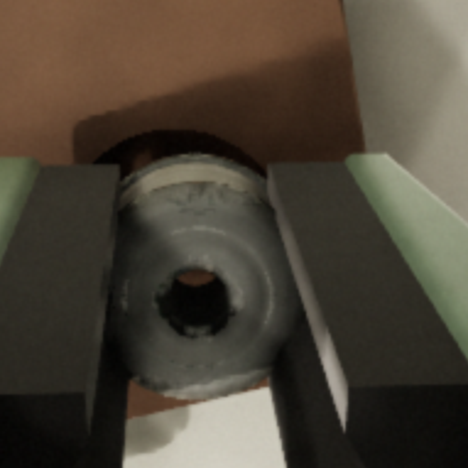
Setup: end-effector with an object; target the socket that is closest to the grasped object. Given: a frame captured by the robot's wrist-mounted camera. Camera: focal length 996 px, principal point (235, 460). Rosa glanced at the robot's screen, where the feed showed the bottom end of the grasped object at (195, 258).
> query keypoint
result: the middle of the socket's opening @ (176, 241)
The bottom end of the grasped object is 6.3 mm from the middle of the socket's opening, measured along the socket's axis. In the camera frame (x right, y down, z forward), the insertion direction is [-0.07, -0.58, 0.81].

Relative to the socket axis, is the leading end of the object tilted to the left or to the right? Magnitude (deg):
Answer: 0 degrees
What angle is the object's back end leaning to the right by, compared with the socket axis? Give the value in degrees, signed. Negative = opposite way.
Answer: 0
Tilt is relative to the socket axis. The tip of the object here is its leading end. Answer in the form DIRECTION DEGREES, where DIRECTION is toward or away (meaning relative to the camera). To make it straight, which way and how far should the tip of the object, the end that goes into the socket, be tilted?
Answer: toward 5
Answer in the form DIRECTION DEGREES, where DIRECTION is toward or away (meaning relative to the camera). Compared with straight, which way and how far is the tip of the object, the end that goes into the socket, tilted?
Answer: away 5
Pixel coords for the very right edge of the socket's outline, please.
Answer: (287, 233)
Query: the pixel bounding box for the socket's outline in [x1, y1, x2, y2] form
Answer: [63, 129, 286, 339]
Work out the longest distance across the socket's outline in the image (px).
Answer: 223
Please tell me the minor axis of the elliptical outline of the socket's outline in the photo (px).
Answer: 209
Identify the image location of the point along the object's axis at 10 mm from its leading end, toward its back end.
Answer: (197, 293)
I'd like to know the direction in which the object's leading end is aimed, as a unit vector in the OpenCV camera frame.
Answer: [-0.06, -0.51, 0.86]
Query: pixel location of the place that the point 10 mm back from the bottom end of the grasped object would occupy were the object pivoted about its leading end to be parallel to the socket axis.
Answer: (199, 301)
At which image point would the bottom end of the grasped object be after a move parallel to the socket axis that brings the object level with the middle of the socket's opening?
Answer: (192, 234)
